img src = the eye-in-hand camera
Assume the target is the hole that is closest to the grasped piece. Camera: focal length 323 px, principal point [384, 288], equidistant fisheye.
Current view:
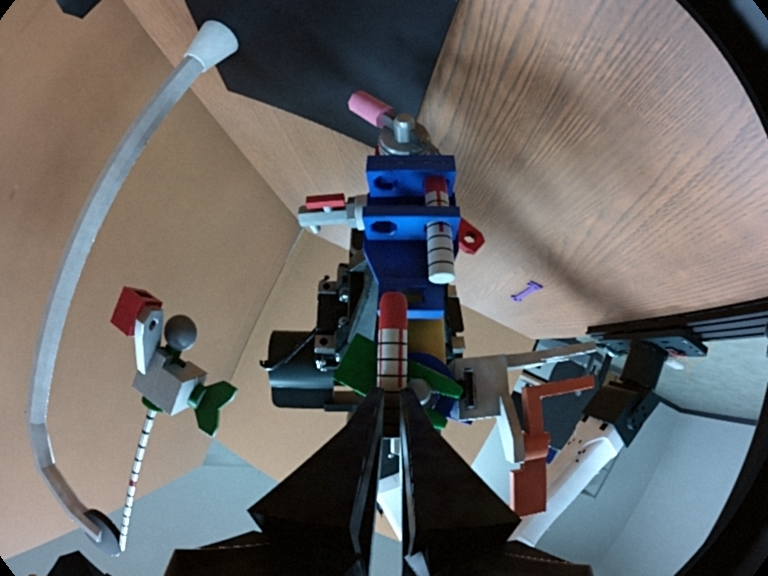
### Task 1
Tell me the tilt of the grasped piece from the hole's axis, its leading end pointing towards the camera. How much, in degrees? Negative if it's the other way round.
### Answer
4.1

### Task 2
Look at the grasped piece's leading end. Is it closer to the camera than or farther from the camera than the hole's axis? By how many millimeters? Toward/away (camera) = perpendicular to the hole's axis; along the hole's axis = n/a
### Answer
4 mm closer

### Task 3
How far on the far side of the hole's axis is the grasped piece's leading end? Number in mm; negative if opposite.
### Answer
-4

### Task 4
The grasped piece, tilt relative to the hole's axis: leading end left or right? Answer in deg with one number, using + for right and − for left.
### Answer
0.0

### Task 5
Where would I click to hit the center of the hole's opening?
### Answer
[384, 228]

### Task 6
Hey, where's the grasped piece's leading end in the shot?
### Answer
[393, 294]

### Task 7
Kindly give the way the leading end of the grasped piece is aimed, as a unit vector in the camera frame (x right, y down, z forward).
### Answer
[0.02, -0.97, 0.26]

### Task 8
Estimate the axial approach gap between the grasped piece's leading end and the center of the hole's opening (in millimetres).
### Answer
27

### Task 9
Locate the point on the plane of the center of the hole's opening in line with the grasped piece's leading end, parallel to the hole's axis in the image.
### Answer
[394, 222]

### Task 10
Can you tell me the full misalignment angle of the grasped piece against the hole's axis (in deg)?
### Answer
4.1
